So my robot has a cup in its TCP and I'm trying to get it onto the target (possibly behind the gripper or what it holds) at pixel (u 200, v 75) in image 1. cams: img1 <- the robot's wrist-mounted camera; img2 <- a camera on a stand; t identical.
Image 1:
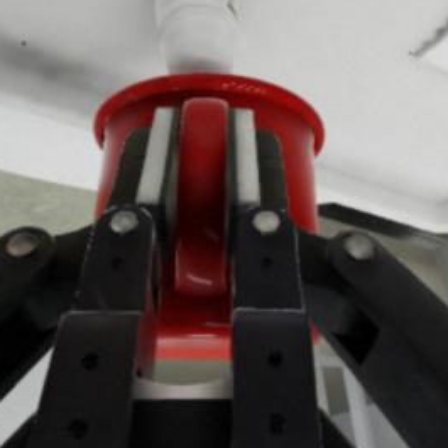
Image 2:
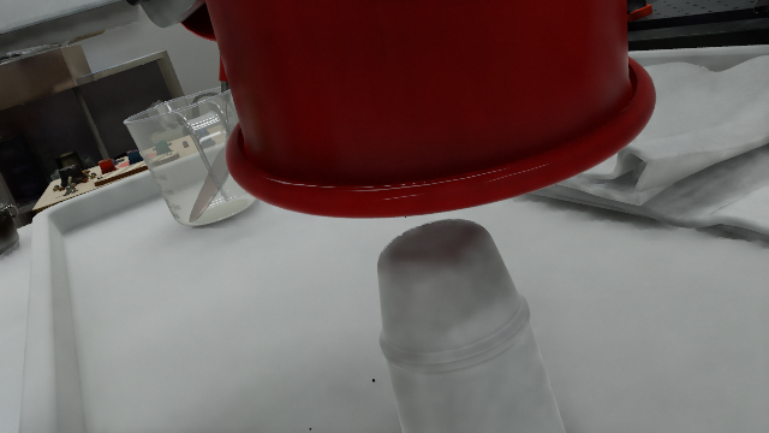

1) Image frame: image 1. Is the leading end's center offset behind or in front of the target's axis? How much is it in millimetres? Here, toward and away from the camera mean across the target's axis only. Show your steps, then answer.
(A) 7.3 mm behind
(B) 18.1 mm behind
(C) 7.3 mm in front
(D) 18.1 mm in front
Image 1: leading end at (210, 134), target at (200, 75)
Image 2: leading end at (433, 121), target at (429, 235)
Let g be the gap along the axis, d the offset away from image 1's camera, and s the offset to the right in image 1
s ≈ 3.2 mm
In image 1 it looks 23.8 mm out along the axis: 0.71 g + 0.7 d - 0.01 s = 23.8
In image 2 it looks 24.0 mm out along the axis: 0.93 g - 0.2 d + 0.29 s = 24.0
Solving: g = 26.4 mm, d = 7.3 mm
=> A

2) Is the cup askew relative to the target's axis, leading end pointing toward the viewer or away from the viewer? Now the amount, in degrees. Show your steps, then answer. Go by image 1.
If it were straight, the cup would be seen about 52° from end-on
It's seen about 62° from end-on
Its rear end leans 62 - 52 = 10° away from the viewer, so its leading end points toward the viewer
=> 10° toward

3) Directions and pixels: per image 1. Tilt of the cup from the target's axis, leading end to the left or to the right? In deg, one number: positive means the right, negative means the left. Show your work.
Leading end at (210, 134)
50 mm back along its center line: (205, 256)
If it were straight, that would be at (215, 247)
The difference has a component of 10.1 px to the left
At about 2.84 px/mm, that's 10.1 / 2.84 = 3.6 mm
Its rear end leans asin(3.6 / 50) = 4° that way, so its leading end points to the right
=> 4
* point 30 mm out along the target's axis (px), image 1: (202, 130)
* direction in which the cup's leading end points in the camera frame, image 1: [0.00, -0.87, 0.49]
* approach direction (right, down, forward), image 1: [-0.08, -0.78, 0.62]
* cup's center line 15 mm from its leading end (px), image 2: (423, 55)
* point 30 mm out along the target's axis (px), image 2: (394, 114)
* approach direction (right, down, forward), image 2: [0.27, 0.91, 0.32]
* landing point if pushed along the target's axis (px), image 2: (462, 229)
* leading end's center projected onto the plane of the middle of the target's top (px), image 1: (208, 87)
